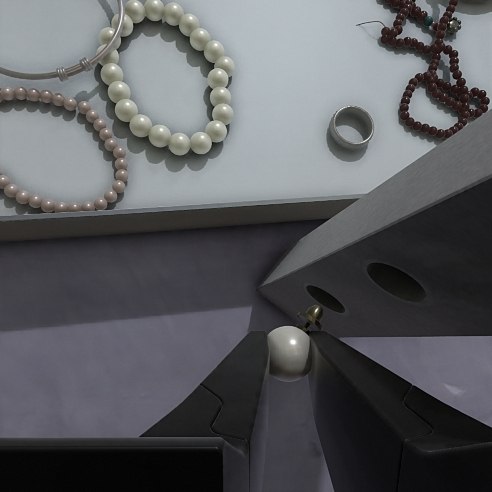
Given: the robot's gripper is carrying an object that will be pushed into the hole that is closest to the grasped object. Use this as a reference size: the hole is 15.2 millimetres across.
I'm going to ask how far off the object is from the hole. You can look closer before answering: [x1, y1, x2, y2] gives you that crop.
[180, 140, 460, 420]
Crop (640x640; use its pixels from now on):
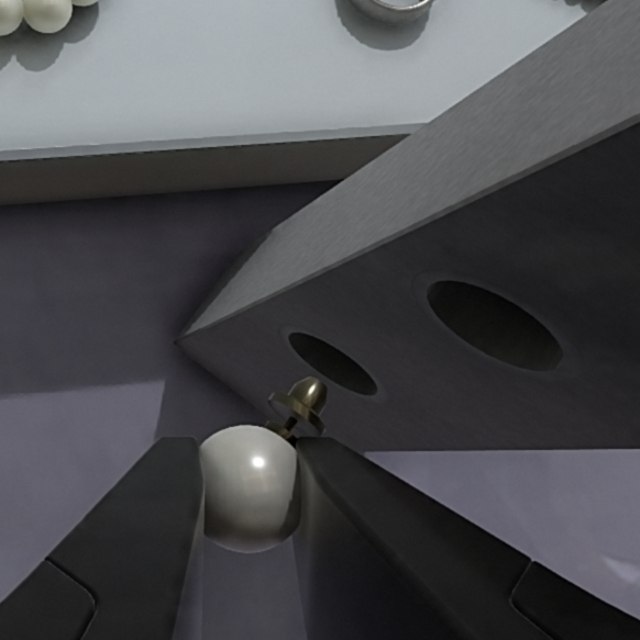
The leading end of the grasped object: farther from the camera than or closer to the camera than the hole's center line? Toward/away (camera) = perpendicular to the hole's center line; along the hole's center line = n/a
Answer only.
Farther
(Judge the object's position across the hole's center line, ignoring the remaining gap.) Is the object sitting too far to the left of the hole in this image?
Yes
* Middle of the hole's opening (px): [492, 326]
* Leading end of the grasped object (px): [319, 381]
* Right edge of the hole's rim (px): [559, 367]
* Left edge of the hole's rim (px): [428, 287]
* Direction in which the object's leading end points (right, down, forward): [0.59, -0.76, 0.28]
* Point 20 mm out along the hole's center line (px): [393, 486]
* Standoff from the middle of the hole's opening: 13.5 mm
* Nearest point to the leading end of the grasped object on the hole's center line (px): [427, 432]
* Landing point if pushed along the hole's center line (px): [383, 285]
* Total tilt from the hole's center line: 1°
